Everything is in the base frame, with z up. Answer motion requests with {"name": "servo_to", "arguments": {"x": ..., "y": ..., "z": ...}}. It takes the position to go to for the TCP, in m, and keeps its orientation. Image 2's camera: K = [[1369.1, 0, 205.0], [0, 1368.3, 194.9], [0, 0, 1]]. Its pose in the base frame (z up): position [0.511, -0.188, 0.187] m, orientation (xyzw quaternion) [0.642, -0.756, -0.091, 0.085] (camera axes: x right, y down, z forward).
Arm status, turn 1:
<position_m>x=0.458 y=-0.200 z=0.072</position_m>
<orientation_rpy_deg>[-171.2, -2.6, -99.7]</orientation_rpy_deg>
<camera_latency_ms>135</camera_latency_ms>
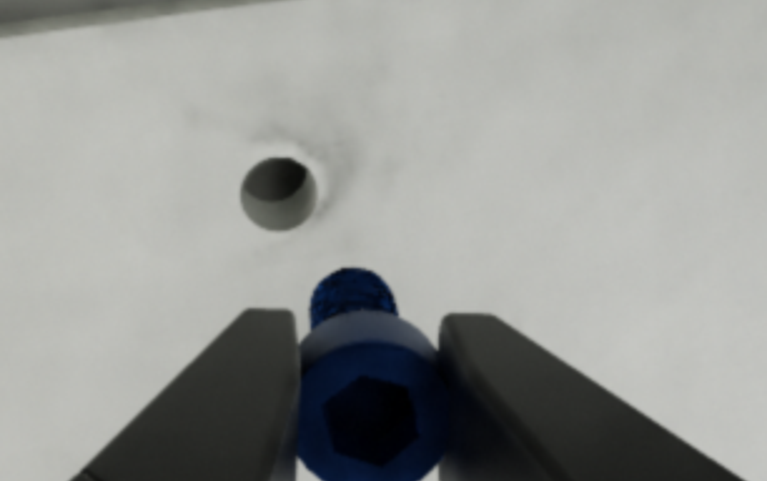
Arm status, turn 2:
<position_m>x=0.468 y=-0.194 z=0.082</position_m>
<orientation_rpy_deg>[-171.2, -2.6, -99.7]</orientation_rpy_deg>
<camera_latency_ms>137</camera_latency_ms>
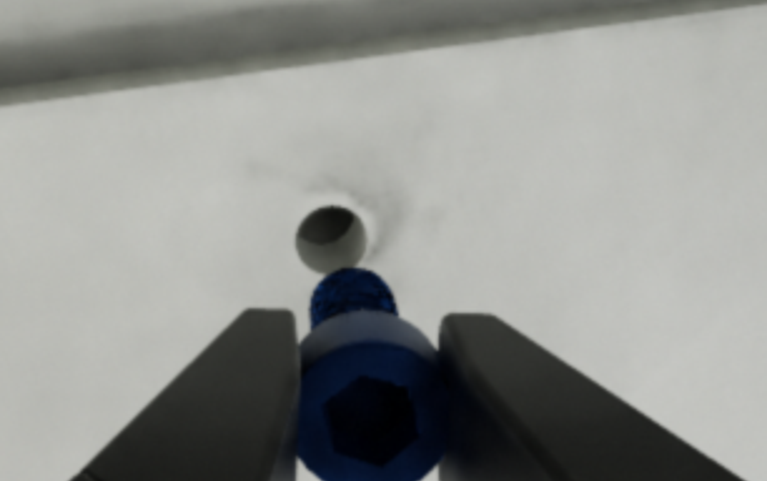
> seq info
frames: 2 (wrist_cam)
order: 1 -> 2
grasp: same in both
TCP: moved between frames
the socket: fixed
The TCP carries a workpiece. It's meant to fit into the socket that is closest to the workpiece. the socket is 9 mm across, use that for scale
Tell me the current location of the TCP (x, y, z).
x=0.468 y=-0.194 z=0.082
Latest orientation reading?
[-171.2, -2.6, -99.7]
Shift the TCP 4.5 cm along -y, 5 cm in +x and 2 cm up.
{"name": "servo_to", "arguments": {"x": 0.518, "y": -0.239, "z": 0.102}}
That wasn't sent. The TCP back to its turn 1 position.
{"name": "servo_to", "arguments": {"x": 0.458, "y": -0.200, "z": 0.072}}
